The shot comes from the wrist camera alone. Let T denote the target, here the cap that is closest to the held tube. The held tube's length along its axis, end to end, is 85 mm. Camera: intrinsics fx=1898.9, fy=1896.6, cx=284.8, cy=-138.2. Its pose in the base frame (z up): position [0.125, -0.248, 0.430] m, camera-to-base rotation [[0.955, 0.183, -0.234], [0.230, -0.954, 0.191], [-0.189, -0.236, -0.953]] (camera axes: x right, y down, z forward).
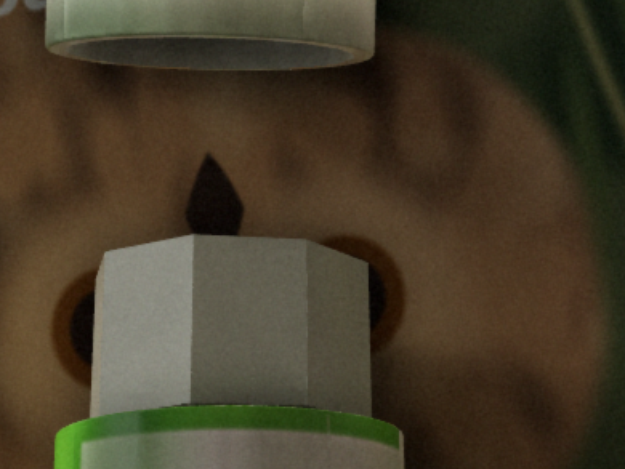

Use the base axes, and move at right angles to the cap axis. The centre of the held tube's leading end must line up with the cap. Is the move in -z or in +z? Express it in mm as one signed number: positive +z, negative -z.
0
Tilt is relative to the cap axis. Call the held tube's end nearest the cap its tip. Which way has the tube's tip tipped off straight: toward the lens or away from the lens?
Away from the lens, by 15°.
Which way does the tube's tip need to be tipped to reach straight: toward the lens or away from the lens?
Toward the lens, by 15°.
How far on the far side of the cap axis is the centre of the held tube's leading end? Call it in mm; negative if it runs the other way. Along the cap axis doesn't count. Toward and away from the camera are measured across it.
0
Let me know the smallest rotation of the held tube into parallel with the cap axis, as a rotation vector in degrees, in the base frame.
[14, 3, -4]
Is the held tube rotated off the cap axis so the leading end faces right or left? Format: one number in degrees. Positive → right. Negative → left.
-1
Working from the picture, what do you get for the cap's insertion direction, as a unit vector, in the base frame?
[-0.21, 0.98, 0.03]
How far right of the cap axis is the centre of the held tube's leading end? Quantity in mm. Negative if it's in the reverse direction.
+2
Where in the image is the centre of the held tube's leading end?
(229, 270)
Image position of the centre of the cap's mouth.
(210, 54)
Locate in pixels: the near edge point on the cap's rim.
(209, 37)
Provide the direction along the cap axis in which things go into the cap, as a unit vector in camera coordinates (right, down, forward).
[0.02, -0.98, 0.21]
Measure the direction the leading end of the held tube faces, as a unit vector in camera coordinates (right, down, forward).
[-0.01, -0.90, 0.45]
